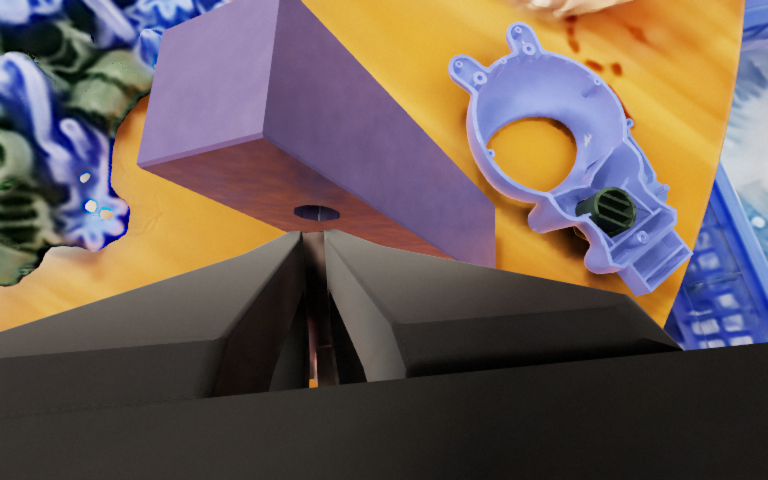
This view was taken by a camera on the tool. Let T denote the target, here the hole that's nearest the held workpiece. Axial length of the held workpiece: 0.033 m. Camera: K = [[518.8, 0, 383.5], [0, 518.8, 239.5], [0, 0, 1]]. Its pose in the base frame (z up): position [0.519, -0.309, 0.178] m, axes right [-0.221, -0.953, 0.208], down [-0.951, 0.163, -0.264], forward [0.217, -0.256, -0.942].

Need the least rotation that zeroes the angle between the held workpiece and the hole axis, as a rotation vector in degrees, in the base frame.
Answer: [5, 17, -10]

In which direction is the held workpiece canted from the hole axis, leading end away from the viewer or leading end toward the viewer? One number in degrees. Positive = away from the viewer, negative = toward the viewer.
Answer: -18

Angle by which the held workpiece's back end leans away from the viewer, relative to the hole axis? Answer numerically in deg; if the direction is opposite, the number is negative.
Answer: 18

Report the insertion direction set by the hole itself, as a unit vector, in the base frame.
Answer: [0.96, -0.28, 0.00]

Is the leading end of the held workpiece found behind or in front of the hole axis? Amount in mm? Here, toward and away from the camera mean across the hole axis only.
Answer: 0.1 mm in front

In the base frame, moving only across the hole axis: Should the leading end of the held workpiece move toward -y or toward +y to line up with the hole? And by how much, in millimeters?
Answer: 0.3 mm -y

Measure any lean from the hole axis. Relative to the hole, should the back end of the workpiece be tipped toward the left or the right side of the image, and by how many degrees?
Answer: Toward the left side, 9 degrees

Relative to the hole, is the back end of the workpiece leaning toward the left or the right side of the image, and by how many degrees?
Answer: Toward the right side, 9 degrees

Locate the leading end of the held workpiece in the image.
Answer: (313, 232)

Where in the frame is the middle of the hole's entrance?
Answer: (316, 213)

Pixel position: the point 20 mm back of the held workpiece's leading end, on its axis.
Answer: (319, 326)

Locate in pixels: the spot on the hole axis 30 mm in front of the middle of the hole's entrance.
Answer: (303, 357)

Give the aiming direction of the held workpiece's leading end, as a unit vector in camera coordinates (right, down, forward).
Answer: [-0.06, -1.00, -0.04]

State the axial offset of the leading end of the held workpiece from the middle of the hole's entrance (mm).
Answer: 4.2

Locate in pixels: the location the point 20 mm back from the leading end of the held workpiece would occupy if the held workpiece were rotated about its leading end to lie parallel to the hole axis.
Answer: (304, 327)

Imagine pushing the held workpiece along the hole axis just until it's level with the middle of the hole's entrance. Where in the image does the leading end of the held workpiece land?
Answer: (315, 213)

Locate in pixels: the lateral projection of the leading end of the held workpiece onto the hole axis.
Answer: (314, 232)
